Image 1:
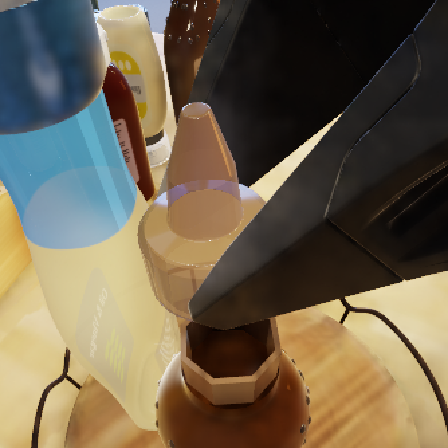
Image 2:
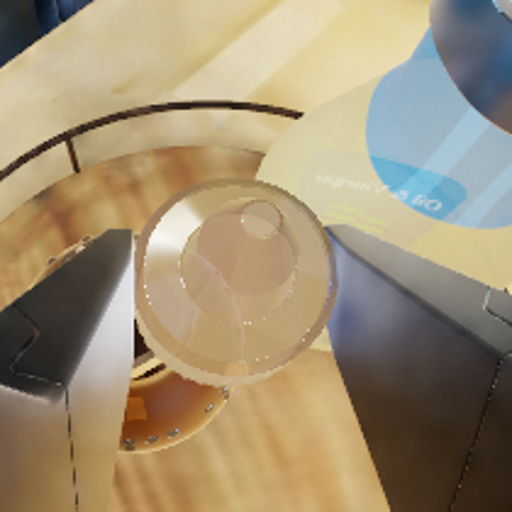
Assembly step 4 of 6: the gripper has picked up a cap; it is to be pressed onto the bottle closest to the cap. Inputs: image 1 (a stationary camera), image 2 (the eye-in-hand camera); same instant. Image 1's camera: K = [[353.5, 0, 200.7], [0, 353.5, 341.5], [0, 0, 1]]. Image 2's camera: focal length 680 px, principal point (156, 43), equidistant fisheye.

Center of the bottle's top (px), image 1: (229, 337)
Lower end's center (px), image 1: (210, 273)
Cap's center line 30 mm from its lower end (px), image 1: (200, 161)
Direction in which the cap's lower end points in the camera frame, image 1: [0.08, 0.51, 0.85]
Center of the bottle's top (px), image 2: (120, 298)
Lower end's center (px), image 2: (225, 296)
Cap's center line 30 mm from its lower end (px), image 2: (250, 242)
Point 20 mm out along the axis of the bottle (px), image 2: (114, 267)
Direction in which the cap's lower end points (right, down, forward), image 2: [-0.01, 0.56, 0.83]
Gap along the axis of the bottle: 4 mm
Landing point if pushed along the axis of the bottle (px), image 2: (223, 301)
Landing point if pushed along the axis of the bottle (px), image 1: (211, 284)
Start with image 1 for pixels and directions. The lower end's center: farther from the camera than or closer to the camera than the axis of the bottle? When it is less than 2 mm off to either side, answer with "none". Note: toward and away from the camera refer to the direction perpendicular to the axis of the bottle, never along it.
Farther
